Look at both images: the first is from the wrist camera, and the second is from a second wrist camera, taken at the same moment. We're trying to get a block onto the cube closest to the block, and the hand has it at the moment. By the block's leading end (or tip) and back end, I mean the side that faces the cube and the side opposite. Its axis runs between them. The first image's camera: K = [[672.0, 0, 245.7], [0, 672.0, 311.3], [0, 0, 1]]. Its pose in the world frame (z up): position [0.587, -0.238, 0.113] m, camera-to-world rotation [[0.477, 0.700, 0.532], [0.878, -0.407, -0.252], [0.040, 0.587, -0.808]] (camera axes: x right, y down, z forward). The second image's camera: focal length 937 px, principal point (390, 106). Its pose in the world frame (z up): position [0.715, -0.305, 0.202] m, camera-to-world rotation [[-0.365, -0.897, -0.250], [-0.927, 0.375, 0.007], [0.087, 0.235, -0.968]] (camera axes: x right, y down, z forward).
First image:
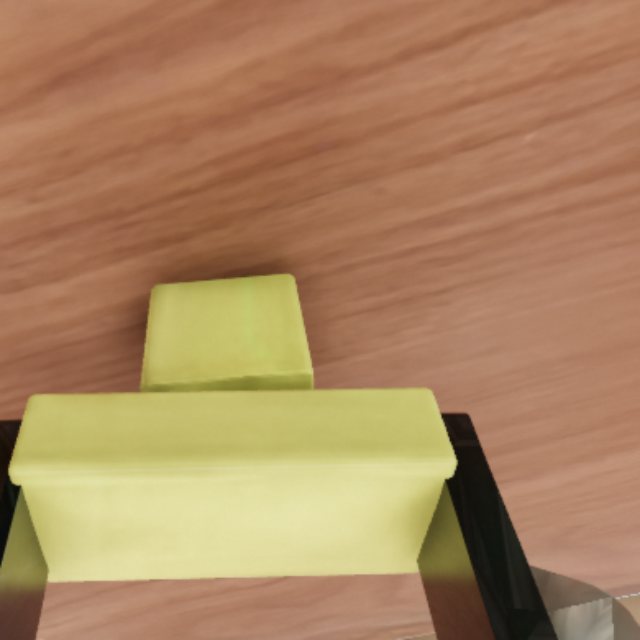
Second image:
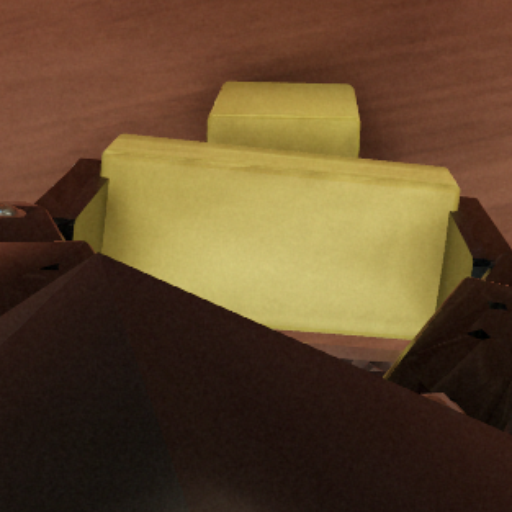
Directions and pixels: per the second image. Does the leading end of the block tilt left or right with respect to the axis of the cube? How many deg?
0°
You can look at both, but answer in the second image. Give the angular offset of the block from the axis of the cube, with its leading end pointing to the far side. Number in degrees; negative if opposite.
4
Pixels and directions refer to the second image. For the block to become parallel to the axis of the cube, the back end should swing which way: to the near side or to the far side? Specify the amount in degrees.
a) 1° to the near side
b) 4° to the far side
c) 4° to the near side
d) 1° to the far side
b
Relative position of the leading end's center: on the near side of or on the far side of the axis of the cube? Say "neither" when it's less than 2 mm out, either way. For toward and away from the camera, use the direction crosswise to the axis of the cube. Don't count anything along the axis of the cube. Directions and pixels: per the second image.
far side
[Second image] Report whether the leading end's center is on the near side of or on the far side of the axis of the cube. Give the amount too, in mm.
far side, 5.0 mm
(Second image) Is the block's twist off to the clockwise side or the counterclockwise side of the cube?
clockwise
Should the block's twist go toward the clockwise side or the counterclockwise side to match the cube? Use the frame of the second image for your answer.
counterclockwise
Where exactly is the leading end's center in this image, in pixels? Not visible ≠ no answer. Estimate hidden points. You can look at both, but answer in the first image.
(232, 449)
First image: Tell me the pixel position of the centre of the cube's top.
(232, 440)
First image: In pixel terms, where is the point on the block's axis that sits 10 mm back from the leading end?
(233, 501)
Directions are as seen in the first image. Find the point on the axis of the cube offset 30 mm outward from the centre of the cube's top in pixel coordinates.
(237, 600)
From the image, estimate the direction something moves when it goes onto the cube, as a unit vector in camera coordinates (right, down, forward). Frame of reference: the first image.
[-0.04, -0.59, 0.81]
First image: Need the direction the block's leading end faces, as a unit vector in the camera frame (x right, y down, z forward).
[-0.03, -0.64, 0.77]
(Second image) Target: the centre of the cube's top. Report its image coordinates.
(281, 188)
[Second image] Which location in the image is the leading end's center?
(278, 225)
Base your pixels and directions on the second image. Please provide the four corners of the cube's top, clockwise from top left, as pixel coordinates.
(202, 112), (361, 115), (355, 260), (202, 259)
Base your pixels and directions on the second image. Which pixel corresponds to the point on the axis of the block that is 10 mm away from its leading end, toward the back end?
(277, 242)
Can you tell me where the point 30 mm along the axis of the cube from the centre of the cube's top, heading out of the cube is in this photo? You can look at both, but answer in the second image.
(276, 248)
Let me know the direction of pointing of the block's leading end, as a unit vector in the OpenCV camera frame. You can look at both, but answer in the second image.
[-0.10, -0.17, 0.98]
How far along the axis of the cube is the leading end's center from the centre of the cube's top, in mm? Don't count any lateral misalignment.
6.6 mm
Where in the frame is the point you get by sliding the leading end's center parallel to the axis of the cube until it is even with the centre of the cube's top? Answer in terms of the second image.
(279, 212)
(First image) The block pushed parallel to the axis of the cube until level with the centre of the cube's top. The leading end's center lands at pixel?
(231, 420)
